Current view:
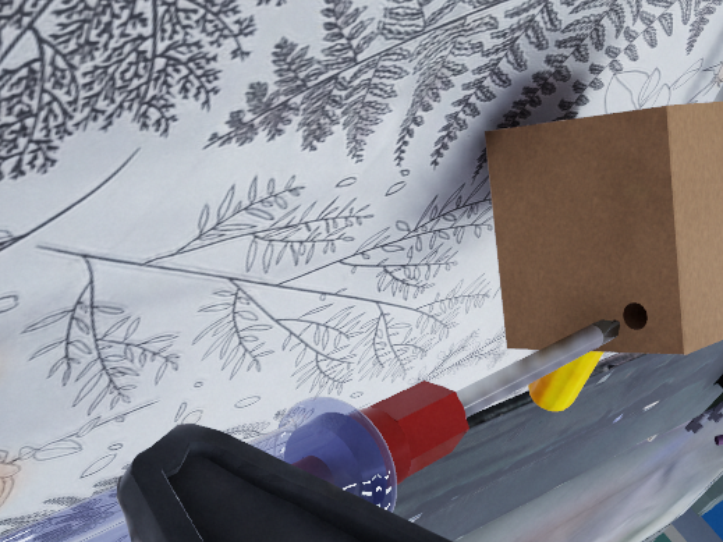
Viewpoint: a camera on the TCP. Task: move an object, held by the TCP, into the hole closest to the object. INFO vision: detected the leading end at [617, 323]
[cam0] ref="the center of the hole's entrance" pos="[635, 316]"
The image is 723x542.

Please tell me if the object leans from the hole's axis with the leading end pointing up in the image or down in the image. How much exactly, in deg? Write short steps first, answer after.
Leading end at [617, 323]
50 mm back along its center line: [470, 399]
If it were straight, that would be at [452, 379]
The difference has a component of 24.8 px down in the image
At about 6.16 px/mm, that's 24.8 / 6.16 = 4.0 mm
Its tail end leans asin(4.0 / 50) = 5° that way, so its leading end points up in the image
Answer: up, 5 degrees

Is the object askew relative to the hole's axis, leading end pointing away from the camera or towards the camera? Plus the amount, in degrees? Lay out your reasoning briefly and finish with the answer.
If it were straight, the object would be seen about 34° from end-on
It's seen about 32° from end-on
Its tail end leans 34 - 32 = 2° towards the camera, so its leading end points away from the camera
Answer: away, 2 degrees

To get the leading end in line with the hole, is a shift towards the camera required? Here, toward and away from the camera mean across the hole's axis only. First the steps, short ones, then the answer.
Leading end at [617, 323], hole at [635, 316]
Gap along the axis ≈ 9.5 mm
Pushed straight in, it lands at [643, 315]
Its miss has a component of 7.9 px towards the camera
Scale that way ≈ 4.22 px/mm
Offset = 7.9 / 4.22 = 1.9 mm
Answer: no

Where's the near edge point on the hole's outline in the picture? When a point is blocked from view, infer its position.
[646, 312]

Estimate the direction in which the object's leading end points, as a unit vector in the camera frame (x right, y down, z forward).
[0.61, -0.29, 0.74]
